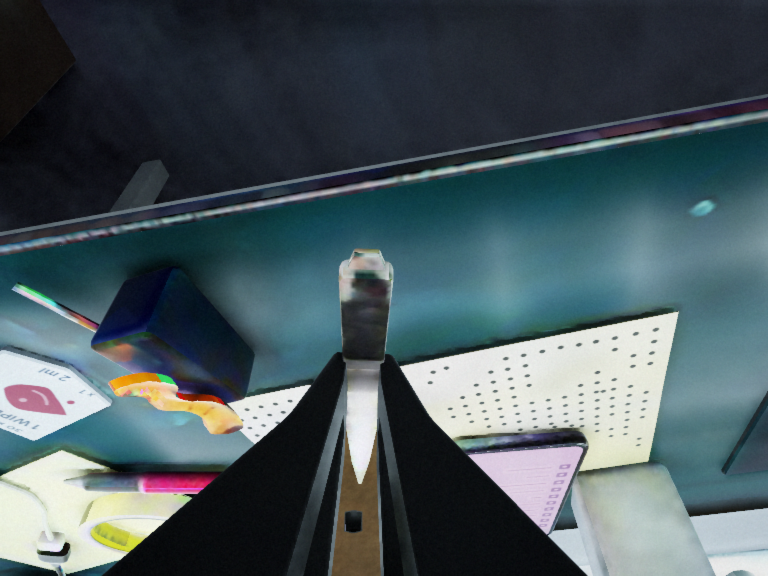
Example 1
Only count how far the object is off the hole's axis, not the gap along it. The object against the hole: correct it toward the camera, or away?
toward the camera
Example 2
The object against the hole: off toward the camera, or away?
away
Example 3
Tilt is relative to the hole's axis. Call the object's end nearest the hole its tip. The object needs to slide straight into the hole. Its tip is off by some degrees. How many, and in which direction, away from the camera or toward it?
9 degrees, away from the camera.
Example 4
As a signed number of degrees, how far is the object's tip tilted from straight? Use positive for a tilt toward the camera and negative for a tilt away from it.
-9°
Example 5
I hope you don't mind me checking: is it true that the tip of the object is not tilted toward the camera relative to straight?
Yes
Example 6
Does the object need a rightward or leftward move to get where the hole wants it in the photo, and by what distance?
Leftward, 2.1 mm
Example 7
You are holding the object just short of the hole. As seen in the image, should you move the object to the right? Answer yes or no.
No
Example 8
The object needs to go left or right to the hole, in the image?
Left
